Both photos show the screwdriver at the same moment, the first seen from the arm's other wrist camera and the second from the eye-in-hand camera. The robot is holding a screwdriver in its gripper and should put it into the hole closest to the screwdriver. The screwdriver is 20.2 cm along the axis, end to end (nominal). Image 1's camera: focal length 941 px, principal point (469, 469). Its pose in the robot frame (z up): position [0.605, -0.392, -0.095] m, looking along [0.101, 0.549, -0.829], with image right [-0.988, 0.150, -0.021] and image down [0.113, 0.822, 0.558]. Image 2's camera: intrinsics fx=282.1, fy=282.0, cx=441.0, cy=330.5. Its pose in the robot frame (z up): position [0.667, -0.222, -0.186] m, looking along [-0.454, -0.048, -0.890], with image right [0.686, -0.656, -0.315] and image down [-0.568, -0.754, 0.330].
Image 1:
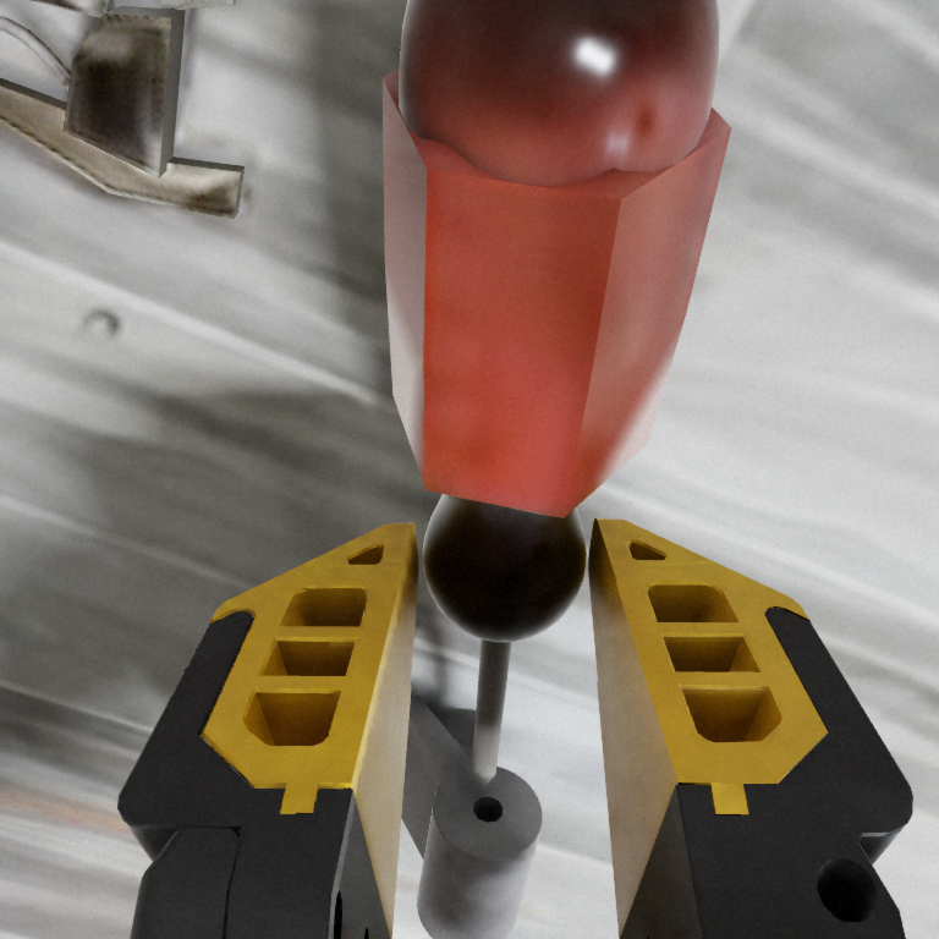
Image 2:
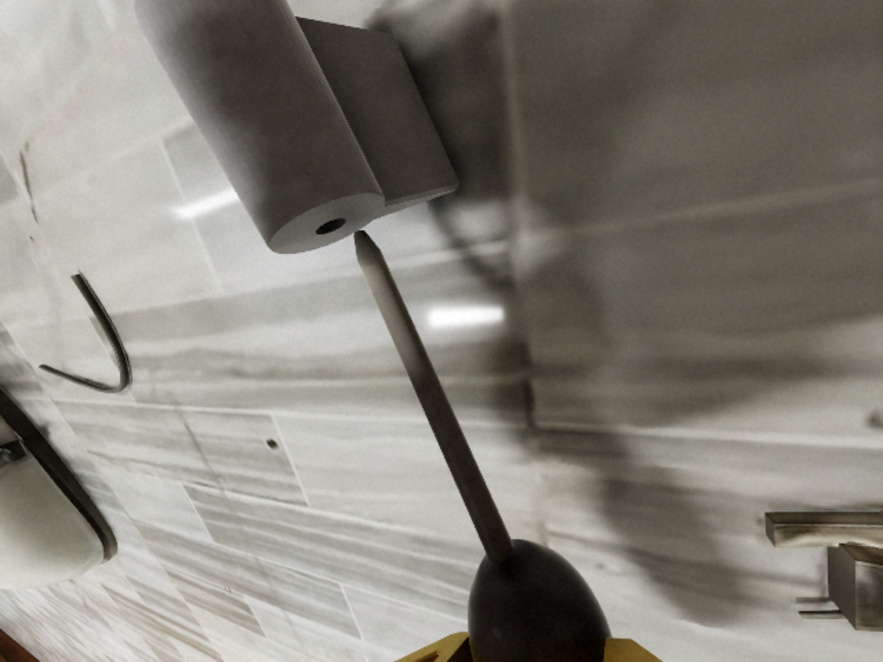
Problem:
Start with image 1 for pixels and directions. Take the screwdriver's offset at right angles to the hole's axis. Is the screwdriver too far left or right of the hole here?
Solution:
left
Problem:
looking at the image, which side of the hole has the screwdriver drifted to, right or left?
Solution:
left
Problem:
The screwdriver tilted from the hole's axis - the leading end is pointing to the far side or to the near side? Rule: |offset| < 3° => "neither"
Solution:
far side
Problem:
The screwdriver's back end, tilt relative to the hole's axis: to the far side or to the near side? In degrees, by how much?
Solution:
near side, 16°
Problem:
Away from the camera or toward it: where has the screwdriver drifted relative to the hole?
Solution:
Away from it
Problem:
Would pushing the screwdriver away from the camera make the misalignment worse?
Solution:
Yes
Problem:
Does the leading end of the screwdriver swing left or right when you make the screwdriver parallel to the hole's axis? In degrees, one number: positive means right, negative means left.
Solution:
-2
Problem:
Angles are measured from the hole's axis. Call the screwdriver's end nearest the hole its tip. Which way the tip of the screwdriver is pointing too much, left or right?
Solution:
It points too much to the right.
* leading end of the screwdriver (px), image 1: (482, 779)
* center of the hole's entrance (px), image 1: (488, 809)
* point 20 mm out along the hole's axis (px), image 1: (499, 757)
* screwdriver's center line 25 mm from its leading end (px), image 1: (487, 736)
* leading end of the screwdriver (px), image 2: (359, 233)
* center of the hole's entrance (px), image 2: (331, 226)
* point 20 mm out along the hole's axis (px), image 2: (373, 304)
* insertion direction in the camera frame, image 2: [-0.44, -0.88, -0.17]
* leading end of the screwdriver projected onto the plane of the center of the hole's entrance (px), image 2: (353, 222)
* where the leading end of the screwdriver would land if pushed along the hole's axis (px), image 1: (481, 786)
